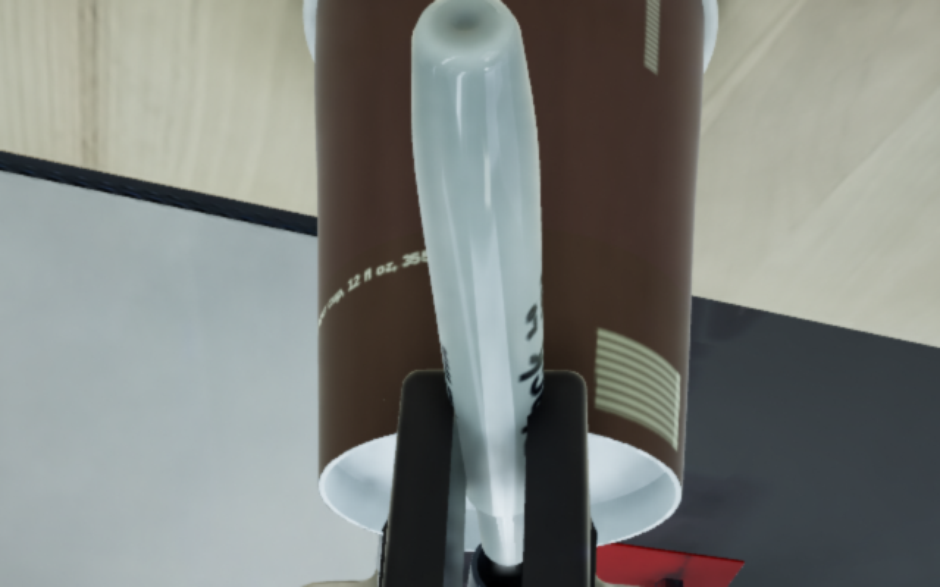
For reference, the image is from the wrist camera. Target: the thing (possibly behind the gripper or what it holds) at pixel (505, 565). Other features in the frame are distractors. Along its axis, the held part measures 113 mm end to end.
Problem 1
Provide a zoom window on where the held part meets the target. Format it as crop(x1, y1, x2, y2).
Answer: crop(420, 427, 580, 587)
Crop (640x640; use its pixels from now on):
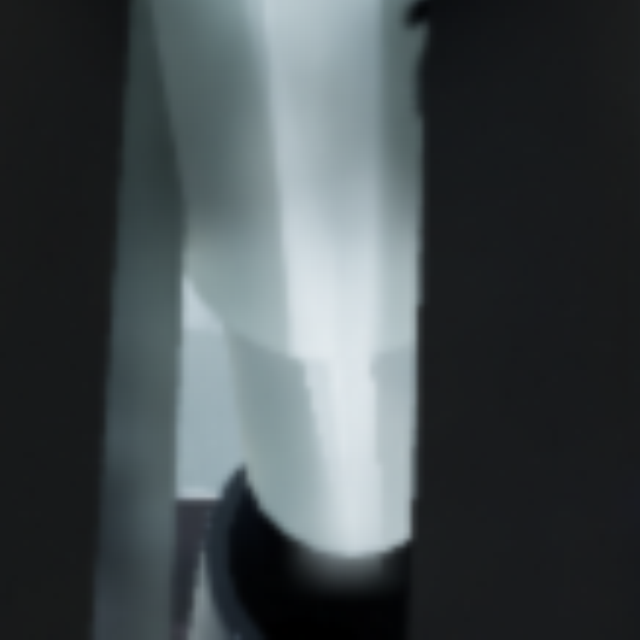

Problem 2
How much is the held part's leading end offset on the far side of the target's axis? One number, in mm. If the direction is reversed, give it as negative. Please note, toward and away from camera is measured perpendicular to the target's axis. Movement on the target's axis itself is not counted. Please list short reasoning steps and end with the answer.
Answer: Leading end at [353, 446], target at [342, 553]
Gap along the axis ≈ 19.8 mm
Pushed straight in, it lands at [322, 590]
Its miss has a component of 41.2 px closer to the camera
Scale that way ≈ 21.98 px/mm
Offset = 41.2 / 21.98 = 1.9 mm
Answer: -1.9

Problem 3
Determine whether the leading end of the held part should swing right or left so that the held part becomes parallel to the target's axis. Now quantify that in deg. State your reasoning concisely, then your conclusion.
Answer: Leading end at [353, 446]
30 mm back along its center line: [329, 163]
If it were straight, that would be at [413, 165]
The difference has a component of 82.4 px left
At about 28.94 px/mm, that's 82.4 / 28.94 = 2.8 mm
Its rear end leans asin(2.8 / 30) = 5° that way, so its leading end points right
Answer: Left, 5°
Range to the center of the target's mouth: 19.7 cm
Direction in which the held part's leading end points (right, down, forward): [0.06, 0.52, 0.85]
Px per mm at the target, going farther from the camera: 21.9
